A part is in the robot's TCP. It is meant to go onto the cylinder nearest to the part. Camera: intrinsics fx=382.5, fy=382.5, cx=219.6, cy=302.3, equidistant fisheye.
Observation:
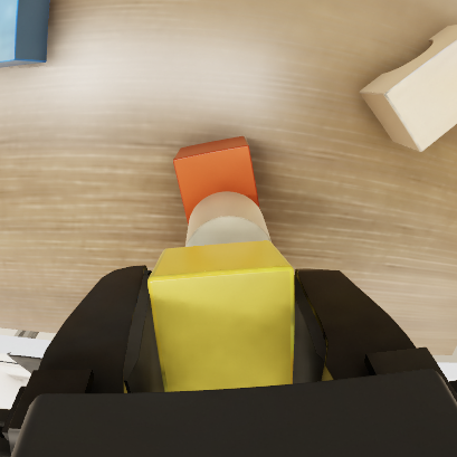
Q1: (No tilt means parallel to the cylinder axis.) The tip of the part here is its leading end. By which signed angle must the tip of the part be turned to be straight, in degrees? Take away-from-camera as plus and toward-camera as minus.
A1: -12.4°
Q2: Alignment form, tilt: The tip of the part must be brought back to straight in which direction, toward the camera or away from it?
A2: The tip must be brought back 12.4° toward the camera.
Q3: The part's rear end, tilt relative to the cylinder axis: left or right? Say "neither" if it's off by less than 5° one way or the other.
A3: neither
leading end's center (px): [221, 295]
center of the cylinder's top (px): [229, 259]
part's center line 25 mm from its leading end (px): [224, 331]
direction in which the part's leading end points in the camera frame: [-0.03, -0.33, 0.94]
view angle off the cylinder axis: 25.5°
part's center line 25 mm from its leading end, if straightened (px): [222, 352]
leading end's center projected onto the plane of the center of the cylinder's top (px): [220, 261]
